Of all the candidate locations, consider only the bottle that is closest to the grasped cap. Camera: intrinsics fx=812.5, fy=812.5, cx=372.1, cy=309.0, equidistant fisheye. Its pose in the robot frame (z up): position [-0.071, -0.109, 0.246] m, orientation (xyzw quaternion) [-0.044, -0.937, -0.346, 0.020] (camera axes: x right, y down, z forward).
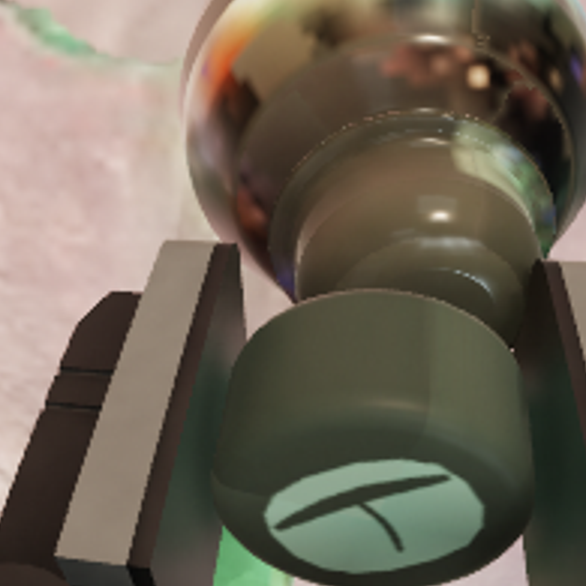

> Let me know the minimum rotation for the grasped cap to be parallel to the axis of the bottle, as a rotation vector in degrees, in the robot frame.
[0, -5, 0]

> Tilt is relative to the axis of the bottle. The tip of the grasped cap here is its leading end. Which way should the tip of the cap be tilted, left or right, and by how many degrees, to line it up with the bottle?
Left, 5 degrees

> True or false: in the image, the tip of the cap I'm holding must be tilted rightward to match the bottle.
False

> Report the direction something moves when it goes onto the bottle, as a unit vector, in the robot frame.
[0.00, 0.00, -1.00]

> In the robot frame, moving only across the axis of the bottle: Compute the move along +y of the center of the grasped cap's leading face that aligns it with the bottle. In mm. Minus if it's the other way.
-5.1

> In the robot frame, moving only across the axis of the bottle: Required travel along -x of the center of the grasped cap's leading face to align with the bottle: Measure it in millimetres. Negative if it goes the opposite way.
5.5

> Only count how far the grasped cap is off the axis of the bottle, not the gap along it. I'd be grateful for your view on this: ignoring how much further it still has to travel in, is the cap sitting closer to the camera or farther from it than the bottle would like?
farther

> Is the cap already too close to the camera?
No
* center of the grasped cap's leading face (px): (378, 394)
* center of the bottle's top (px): (427, 324)
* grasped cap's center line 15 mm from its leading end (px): (376, 519)
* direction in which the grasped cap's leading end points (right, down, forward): [0.02, -0.66, 0.75]
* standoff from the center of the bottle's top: 4.0 mm
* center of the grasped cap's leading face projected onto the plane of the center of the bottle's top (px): (376, 366)
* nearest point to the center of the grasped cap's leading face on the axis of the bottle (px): (432, 352)
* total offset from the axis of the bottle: 7.4 mm
